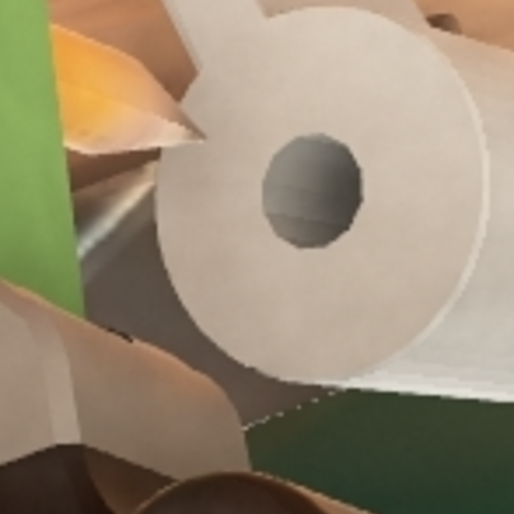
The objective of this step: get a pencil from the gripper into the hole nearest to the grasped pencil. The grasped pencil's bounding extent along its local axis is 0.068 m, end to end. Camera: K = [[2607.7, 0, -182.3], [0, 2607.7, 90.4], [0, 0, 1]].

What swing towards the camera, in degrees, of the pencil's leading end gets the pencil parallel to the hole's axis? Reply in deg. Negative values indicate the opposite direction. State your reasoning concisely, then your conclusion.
If it were straight, the pencil would be seen about 34° from end-on
It's seen about 33° from end-on
Its tail end leans 34 - 33 = 1° closer to the camera, so its leading end points farther from the camera
=> 1
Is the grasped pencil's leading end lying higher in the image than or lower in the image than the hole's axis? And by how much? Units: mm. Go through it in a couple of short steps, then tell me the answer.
Leading end at (207, 139), hole at (311, 191)
Gap along the axis ≈ 14.3 mm
Pushed straight in, it lands at (314, 161)
Its miss has a component of 29.3 px up in the image
Scale that way ≈ 13.5 px/mm
Offset = 29.3 / 13.5 = 2.2 mm
=> 2.2 mm higher
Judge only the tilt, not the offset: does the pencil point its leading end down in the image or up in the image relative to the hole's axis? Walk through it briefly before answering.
Leading end at (207, 139)
10 mm back along its center line: (130, 110)
If it were straight, that would be at (125, 122)
The difference has a component of 12.0 px up in the image
At about 14.87 px/mm, that's 12.0 / 14.87 = 0.8 mm
Its tail end leans asin(0.8 / 10) = 5° that way, so its leading end points down in the image
=> down
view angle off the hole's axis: 32 deg
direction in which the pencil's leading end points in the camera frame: [0.63, 0.21, 0.75]
